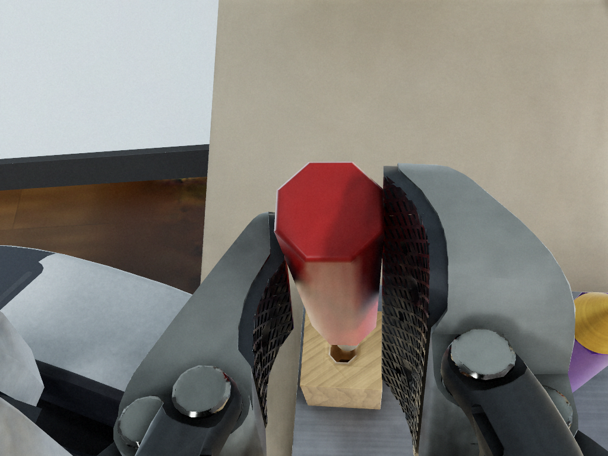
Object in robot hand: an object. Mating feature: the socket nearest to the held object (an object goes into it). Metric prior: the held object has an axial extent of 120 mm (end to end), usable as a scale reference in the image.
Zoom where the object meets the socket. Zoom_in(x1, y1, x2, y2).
zoom_in(290, 280, 410, 400)
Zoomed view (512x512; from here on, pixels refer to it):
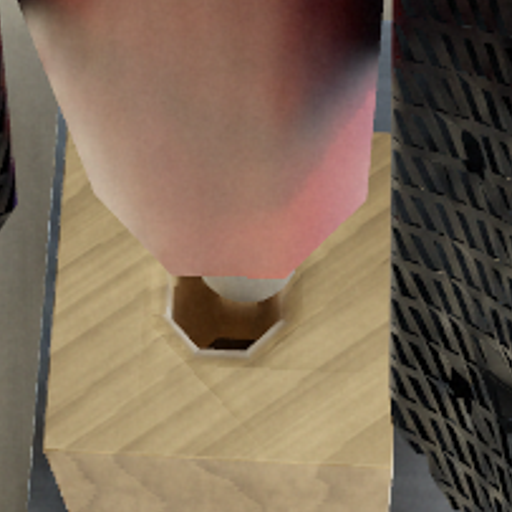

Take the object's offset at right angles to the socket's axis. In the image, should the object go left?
Yes

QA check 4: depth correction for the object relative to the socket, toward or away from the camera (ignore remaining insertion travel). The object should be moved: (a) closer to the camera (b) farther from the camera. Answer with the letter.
b

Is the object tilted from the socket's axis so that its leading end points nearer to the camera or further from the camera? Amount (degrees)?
further, 7°

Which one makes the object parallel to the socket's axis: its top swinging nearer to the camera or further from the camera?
further
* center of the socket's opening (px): (224, 287)
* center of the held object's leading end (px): (246, 250)
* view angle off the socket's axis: 17°
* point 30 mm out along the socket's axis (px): (210, 173)
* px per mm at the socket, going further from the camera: 11.1
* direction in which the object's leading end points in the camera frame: [0.09, 0.35, 0.93]
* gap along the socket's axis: 17.8 mm
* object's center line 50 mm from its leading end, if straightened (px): (225, 12)
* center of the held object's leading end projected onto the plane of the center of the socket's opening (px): (252, 313)
